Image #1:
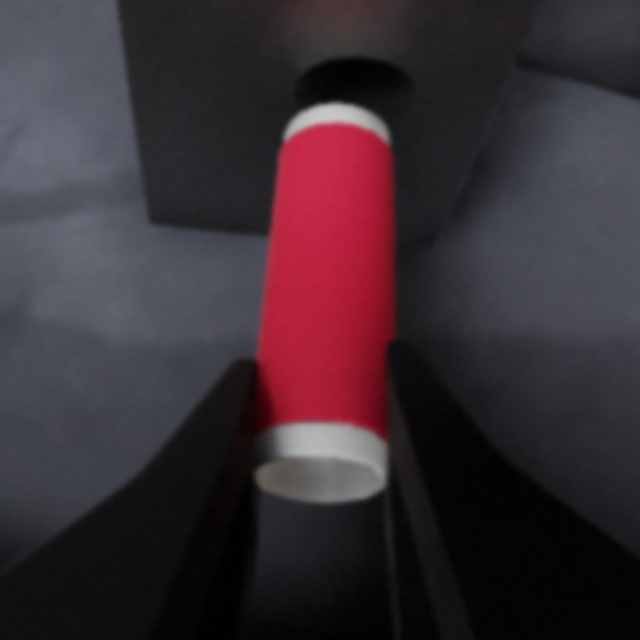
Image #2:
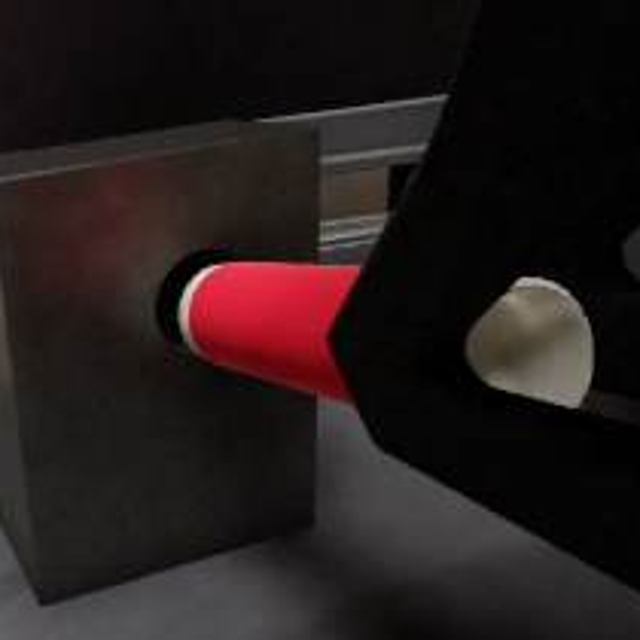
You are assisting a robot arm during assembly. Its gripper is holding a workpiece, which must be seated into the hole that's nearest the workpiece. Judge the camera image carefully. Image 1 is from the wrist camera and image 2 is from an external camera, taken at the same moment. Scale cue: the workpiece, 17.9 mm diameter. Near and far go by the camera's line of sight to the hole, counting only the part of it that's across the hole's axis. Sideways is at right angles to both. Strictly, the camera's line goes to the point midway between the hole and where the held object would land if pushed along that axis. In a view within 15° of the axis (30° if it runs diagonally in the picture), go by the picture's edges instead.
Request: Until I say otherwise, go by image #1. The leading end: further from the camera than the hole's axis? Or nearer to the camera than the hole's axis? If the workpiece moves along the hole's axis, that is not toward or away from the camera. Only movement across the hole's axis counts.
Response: Nearer

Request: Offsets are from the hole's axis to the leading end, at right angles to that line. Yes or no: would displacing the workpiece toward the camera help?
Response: No

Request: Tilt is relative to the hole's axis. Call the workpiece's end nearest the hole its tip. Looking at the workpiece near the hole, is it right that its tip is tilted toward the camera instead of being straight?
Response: No

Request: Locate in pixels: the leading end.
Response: (337, 139)

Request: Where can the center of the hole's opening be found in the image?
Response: (355, 95)

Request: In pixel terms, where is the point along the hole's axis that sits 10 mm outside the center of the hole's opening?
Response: (353, 145)

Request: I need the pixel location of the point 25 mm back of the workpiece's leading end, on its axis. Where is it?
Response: (331, 267)

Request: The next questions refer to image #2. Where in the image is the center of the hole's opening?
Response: (206, 302)

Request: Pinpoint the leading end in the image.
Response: (222, 312)

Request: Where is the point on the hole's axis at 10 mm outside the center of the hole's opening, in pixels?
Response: (236, 317)

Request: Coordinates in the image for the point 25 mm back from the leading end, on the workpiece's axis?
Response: (315, 328)

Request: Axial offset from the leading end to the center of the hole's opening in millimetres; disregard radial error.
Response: 10.0 mm

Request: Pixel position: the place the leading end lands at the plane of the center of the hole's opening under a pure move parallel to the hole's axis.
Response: (192, 298)

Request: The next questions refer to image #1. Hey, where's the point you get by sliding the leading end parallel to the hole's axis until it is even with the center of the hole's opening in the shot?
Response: (339, 88)

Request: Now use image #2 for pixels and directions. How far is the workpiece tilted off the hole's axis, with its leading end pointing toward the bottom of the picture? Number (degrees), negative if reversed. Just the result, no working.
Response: 9
